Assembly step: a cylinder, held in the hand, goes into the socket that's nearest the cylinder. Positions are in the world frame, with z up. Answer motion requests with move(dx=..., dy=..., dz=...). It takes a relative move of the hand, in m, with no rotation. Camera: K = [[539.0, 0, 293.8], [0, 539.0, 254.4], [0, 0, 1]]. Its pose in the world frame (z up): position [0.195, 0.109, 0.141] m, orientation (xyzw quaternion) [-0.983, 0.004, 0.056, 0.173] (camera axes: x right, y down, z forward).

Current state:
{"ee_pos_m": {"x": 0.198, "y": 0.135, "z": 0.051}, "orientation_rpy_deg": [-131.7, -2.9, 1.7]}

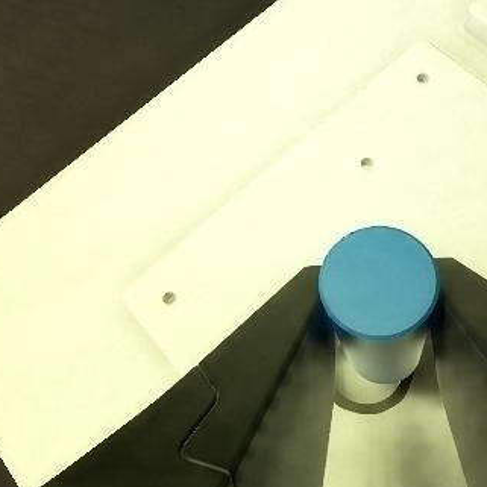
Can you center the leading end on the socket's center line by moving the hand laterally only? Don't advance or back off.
move(dx=-0.004, dy=-0.003, dz=0.000)

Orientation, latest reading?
[-131.7, -2.9, 1.7]

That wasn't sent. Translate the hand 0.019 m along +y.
move(dx=0.000, dy=0.019, dz=0.000)
